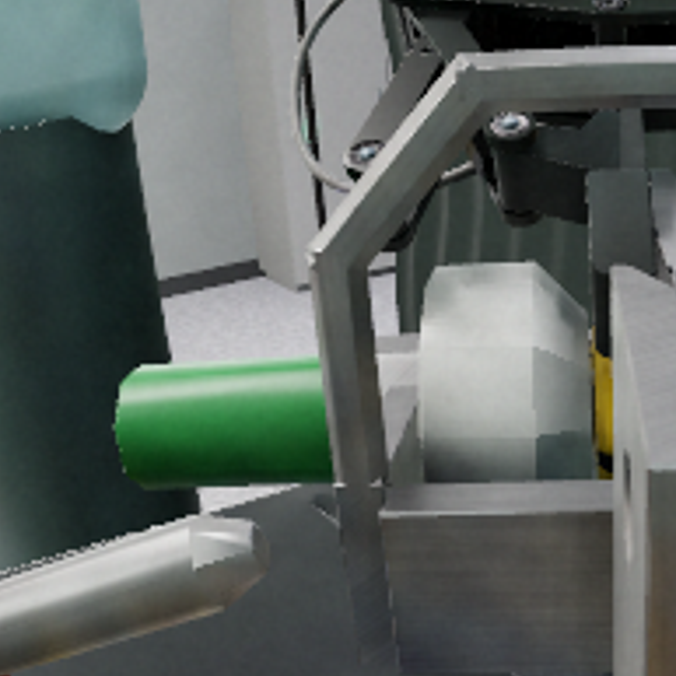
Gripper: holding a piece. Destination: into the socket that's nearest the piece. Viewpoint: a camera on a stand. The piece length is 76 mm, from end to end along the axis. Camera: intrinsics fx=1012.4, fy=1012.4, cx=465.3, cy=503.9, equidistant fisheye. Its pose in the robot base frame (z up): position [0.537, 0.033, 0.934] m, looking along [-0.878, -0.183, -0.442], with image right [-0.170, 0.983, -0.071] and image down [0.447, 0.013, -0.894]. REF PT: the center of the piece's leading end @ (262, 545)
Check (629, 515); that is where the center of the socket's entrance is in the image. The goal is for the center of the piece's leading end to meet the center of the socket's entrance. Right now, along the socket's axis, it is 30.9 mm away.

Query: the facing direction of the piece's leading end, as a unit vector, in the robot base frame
[-0.19, 0.95, 0.25]
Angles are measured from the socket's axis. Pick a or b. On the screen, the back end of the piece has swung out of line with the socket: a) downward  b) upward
a
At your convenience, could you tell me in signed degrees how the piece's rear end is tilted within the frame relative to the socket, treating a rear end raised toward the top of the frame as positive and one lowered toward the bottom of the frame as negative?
-16°
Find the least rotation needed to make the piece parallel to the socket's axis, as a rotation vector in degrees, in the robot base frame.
[-14, -1, -7]
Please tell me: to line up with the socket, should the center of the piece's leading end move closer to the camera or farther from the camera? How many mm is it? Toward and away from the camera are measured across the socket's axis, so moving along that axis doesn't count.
Can't tell exactly from this view: probably between 16 mm closer and 11 mm farther. I'd look again from closer, or from another side.
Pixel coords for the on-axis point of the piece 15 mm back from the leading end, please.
(114, 592)
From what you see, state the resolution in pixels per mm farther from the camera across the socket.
0.5
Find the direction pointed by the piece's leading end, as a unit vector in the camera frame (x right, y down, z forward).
[0.95, -0.29, -0.12]
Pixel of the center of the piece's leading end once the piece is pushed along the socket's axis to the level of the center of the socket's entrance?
(629, 538)
